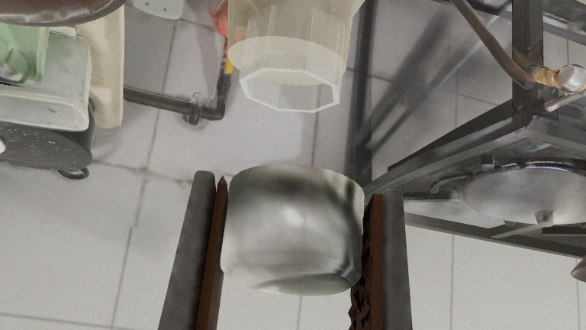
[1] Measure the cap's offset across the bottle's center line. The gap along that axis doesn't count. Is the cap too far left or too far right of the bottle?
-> right
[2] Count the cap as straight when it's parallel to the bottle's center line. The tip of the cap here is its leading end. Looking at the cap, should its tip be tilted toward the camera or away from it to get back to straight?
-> toward
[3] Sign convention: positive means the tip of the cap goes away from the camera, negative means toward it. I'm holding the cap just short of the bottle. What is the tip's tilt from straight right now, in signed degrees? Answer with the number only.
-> 7
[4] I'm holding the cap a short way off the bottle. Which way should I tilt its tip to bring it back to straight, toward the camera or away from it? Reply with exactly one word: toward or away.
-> toward
